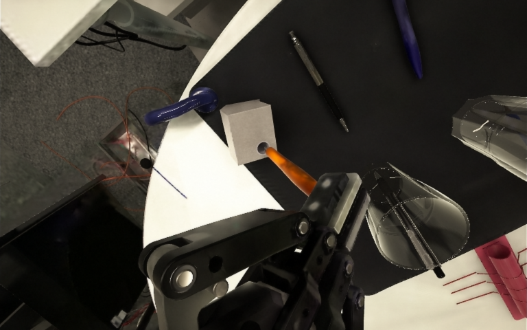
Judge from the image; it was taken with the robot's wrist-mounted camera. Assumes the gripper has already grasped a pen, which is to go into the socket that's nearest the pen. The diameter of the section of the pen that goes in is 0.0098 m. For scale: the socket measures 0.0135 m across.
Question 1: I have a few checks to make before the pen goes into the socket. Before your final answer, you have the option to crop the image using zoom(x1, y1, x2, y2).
zoom(220, 110, 320, 210)
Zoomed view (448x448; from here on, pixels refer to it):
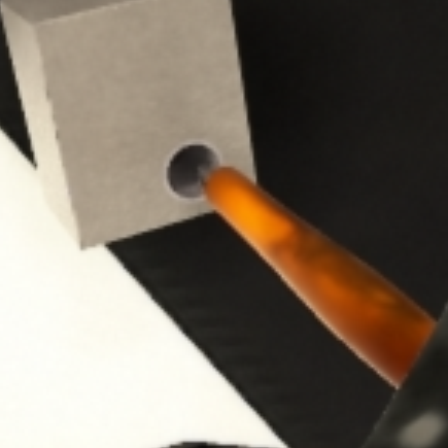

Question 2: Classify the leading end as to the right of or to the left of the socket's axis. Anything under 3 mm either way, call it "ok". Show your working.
Leading end at x=202, y=168, socket at x=193, y=171
Gap along the axis ≈ 3.0 mm
Pushed straight in, it lands at x=198, y=164
Its miss has a component of 4.2 px to the right
Scale that way ≈ 3.93 px/mm
Offset = 4.2 / 3.93 = 1.1 mm
Answer: ok

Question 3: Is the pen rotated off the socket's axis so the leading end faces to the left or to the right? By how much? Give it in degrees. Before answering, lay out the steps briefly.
Leading end at x=202, y=168
50 mm back along its center line: x=275, y=231
If it were straight, that would be at x=293, y=238
The difference has a component of 17.9 px to the left
At about 4.67 px/mm, that's 17.9 / 4.67 = 3.8 mm
Its back end leans asin(3.8 / 50) = 4° that way, so its leading end points to the right
Answer: right, 4°

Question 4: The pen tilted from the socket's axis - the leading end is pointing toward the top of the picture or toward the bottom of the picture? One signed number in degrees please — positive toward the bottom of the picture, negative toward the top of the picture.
2

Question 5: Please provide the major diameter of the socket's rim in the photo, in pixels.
56 px

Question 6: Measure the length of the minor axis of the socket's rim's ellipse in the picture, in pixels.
50 px

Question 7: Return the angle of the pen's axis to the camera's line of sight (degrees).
22°

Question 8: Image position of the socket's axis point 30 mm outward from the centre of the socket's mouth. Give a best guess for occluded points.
x=242, y=210

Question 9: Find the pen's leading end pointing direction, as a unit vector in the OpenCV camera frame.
[-0.28, -0.31, 0.91]

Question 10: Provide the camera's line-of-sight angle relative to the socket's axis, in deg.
27°

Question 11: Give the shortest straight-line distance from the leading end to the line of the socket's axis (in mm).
1.9 mm
